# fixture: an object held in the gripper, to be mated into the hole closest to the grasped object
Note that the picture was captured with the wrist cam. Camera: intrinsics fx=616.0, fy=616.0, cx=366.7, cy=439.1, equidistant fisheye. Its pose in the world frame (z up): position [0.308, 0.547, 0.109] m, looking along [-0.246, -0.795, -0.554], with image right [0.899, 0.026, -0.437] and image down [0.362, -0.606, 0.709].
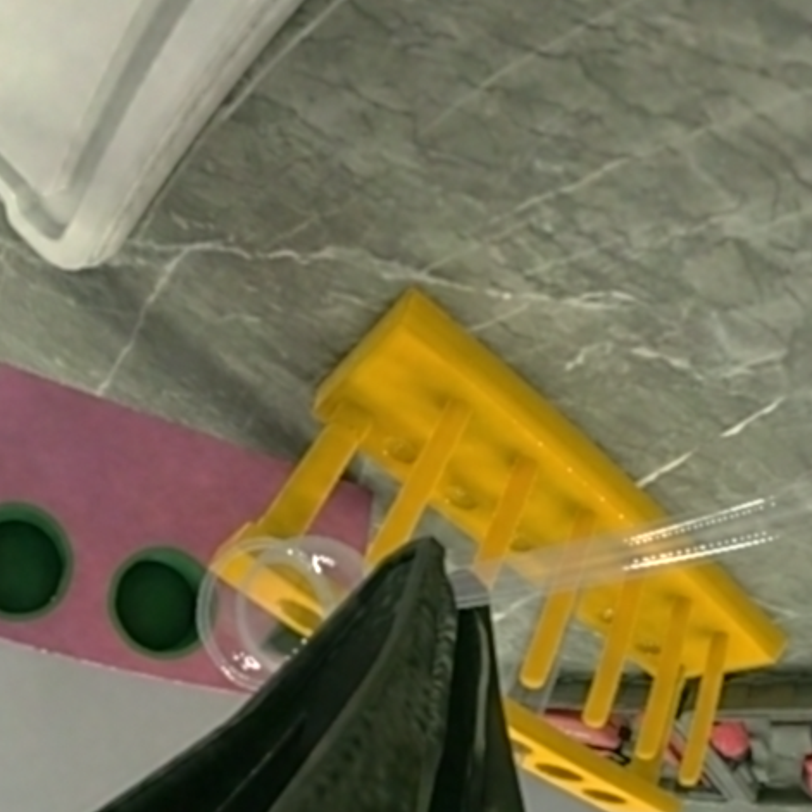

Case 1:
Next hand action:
Swing the object's back end 7 degrees left, pivoting on its leading end. Shift the object 9 mm up in the image. Then guide it straight in.
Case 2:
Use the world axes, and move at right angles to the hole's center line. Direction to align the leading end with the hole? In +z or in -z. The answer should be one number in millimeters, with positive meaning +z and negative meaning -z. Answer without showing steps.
-8
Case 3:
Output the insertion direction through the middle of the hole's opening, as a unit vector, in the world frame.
[-0.57, -0.82, 0.00]
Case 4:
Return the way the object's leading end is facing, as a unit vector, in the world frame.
[-0.64, -0.77, 0.08]
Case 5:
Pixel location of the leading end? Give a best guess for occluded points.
(267, 615)
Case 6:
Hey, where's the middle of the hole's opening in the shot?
(163, 603)
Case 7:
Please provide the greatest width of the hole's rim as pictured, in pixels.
101 px
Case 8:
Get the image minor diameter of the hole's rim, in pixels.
96 px
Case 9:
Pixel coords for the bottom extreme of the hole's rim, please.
(161, 653)
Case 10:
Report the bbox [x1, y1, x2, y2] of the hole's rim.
[114, 553, 211, 652]
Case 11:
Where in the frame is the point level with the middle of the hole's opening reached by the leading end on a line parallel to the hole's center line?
(161, 625)
